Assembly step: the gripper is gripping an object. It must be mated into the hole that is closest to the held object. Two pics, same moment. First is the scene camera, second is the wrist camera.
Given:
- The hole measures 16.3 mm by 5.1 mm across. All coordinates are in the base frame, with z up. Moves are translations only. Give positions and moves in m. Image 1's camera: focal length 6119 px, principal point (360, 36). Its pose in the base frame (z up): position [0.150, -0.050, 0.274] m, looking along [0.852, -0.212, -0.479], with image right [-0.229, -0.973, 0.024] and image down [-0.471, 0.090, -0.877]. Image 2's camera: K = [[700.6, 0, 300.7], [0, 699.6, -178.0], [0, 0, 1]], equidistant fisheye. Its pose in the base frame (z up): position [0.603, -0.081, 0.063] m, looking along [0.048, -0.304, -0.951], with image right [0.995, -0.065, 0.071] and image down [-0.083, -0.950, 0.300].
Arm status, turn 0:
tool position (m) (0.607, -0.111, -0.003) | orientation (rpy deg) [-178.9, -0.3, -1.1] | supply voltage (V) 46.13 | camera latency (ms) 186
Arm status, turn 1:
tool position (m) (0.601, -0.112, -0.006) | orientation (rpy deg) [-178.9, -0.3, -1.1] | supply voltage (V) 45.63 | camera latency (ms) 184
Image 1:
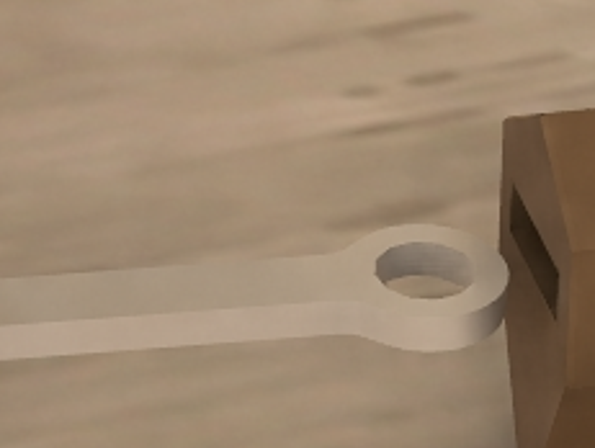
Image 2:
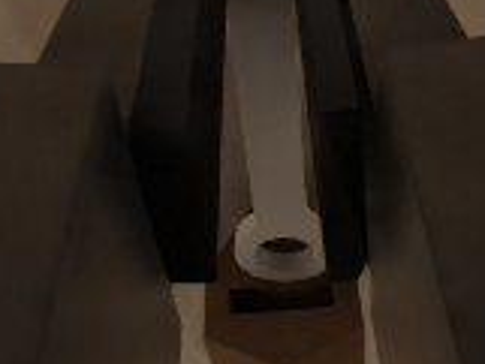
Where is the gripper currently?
(0.601, -0.112, -0.006)
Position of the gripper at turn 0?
(0.607, -0.111, -0.003)
